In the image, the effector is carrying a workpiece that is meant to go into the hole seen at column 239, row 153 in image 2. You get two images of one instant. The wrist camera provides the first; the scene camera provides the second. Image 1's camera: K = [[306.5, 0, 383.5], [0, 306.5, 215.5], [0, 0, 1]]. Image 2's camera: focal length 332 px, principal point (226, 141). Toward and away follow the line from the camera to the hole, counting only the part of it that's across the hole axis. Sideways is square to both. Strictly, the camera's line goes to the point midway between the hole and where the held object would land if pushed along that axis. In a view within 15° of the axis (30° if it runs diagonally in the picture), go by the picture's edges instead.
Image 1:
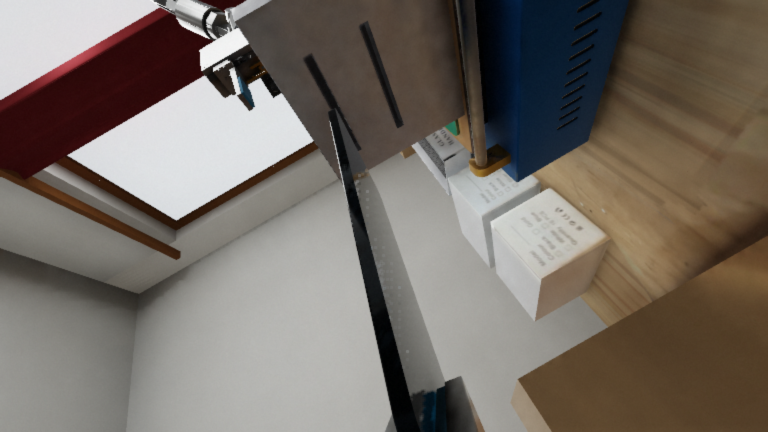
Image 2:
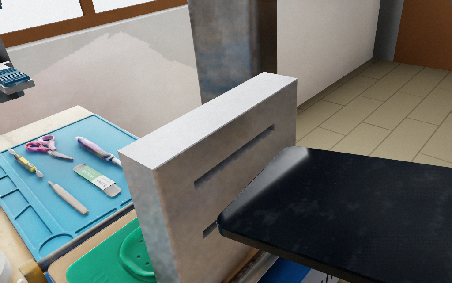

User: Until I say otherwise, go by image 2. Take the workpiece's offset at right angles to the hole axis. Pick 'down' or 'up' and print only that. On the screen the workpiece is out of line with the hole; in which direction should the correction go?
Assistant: up
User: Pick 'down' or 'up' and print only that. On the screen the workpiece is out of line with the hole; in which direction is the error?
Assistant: down
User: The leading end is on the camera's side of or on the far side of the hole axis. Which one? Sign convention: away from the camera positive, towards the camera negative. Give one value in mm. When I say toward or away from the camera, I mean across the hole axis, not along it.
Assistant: -17
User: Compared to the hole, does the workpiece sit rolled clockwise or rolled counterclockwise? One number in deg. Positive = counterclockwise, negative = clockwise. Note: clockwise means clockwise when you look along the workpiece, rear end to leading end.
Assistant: -1
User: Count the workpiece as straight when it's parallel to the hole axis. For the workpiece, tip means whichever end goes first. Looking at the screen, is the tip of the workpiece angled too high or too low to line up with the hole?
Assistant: Too low
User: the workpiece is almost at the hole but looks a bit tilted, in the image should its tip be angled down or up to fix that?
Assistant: its tip should be angled up.
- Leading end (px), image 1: (356, 155)
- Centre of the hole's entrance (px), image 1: (336, 110)
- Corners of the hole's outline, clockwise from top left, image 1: (302, 58), (311, 53), (361, 149), (354, 153)
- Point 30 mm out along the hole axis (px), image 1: (350, 131)
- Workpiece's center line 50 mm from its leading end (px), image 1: (370, 203)
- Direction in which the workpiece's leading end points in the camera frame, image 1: [-0.22, -0.66, 0.72]
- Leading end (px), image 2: (254, 181)
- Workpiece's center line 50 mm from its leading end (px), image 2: (356, 204)
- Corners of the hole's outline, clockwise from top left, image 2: (193, 181), (274, 123), (274, 130), (195, 190)
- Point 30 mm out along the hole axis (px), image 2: (282, 170)
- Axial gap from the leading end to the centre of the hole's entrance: 27 mm
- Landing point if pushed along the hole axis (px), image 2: (215, 164)
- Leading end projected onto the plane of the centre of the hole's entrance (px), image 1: (344, 136)
